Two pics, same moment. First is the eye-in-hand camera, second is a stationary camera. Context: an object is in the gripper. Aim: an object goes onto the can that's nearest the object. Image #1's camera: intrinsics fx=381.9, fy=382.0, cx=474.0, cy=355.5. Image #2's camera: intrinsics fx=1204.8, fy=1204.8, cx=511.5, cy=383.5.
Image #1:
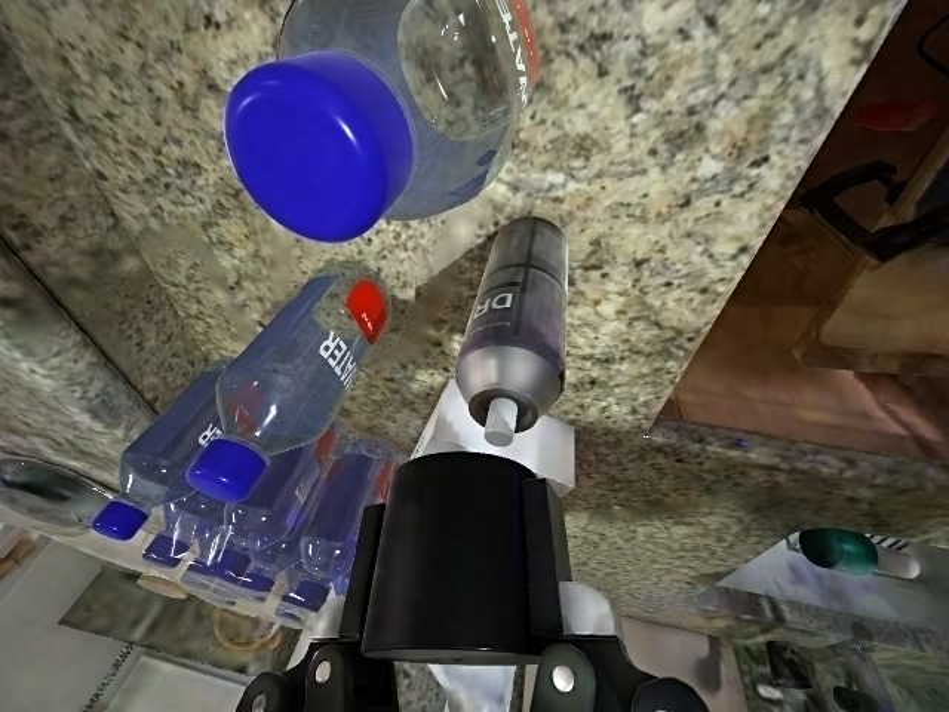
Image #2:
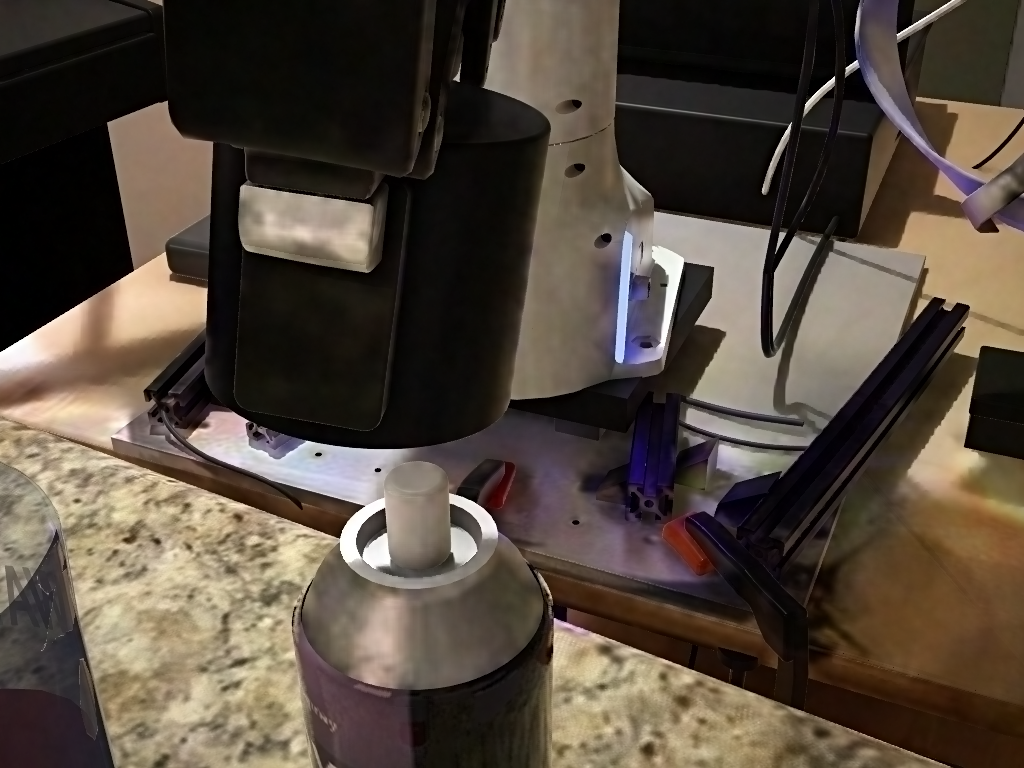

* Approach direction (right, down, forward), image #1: [0.19, -0.68, 0.71]
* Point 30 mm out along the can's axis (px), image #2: [407, 332]
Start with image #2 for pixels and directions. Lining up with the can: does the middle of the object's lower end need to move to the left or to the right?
Right
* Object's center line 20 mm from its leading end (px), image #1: [462, 548]
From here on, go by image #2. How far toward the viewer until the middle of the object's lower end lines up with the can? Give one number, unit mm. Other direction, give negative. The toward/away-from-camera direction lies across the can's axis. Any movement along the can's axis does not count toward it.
-4.2
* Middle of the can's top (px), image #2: [415, 476]
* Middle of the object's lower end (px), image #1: [465, 486]
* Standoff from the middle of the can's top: 24.1 mm
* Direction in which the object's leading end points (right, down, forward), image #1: [0.02, -0.75, 0.67]
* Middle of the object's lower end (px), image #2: [360, 378]
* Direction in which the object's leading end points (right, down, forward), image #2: [-0.14, 0.90, 0.41]
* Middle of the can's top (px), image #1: [498, 439]
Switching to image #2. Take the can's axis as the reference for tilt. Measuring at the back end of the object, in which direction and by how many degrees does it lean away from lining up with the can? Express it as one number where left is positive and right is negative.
-9°
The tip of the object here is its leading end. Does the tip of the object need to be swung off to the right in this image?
Yes.
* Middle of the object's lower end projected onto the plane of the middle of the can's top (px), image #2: [370, 493]
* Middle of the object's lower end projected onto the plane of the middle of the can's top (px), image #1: [477, 430]
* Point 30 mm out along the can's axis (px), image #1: [485, 512]
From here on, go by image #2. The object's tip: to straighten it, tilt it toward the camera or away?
Away, by 5°.
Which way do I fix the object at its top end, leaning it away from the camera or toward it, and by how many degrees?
Toward the camera, 5°
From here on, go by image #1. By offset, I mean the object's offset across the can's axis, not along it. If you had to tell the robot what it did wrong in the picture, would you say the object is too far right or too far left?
I'd say it's too far left.
